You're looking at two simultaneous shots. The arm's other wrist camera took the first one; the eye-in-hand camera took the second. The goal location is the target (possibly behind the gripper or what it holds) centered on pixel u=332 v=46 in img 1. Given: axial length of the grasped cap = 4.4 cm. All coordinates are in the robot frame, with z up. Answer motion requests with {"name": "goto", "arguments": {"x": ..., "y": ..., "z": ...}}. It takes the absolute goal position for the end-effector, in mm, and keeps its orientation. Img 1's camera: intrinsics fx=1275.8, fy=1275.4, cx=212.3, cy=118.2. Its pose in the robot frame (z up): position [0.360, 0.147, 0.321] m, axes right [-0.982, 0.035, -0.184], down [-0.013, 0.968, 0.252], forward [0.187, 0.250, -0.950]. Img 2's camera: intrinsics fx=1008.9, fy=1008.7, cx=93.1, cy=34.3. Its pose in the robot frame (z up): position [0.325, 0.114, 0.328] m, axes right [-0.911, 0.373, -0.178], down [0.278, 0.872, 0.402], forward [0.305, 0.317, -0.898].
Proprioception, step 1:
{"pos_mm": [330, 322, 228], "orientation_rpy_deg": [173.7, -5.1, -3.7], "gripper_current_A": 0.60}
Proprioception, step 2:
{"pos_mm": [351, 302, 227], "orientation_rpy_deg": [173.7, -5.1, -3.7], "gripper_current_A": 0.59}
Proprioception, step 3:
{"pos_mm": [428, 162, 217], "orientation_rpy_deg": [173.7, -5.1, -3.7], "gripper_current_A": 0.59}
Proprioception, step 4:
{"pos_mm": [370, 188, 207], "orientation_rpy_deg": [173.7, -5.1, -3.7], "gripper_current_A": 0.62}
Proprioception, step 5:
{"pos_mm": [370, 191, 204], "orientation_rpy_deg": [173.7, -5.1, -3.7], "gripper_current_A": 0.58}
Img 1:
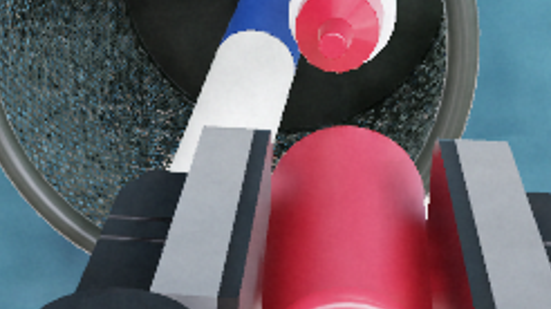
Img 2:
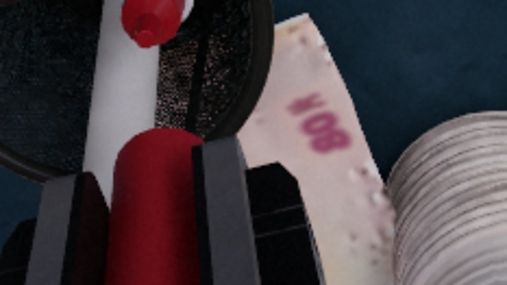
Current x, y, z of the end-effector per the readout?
[370, 191, 204]

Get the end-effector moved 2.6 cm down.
{"name": "goto", "arguments": {"x": 370, "y": 191, "z": 178}}

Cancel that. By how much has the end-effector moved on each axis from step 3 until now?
[-58, 29, -13]

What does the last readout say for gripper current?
0.58 A
